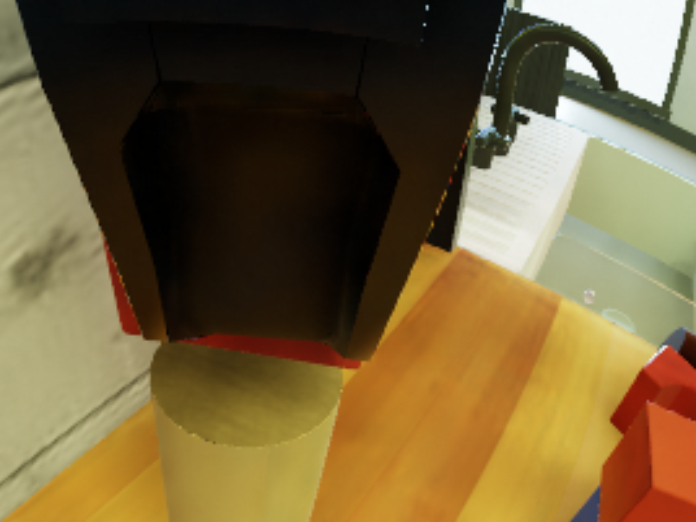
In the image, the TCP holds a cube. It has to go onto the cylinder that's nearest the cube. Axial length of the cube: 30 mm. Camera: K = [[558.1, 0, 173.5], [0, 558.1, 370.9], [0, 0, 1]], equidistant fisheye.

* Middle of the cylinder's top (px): [246, 369]
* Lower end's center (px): [260, 280]
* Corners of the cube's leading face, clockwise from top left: [188, 217], [372, 239], [360, 373], [120, 335]
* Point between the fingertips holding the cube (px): [249, 237]
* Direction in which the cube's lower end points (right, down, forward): [0.10, 0.69, 0.71]
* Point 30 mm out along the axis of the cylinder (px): [251, 185]
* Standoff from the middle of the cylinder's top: 14.0 mm
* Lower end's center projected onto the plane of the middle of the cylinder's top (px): [257, 355]
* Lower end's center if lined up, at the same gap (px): [249, 294]

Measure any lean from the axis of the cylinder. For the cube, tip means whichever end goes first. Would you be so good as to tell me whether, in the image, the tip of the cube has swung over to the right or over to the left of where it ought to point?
It has swung 2° over to the right.

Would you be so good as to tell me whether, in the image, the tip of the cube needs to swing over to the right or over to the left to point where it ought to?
It needs to swing 2° over to the left.

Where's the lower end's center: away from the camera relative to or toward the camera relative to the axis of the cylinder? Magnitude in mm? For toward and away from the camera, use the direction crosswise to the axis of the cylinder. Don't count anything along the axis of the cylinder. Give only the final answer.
Away, 3.2 mm

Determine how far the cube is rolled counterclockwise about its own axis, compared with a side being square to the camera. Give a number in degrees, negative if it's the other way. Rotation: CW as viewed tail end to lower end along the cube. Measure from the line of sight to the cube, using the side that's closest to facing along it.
-11

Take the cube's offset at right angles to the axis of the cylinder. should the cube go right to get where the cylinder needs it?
no

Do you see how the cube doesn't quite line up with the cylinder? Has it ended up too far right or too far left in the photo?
It's ended up too far right.
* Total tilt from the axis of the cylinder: 2°
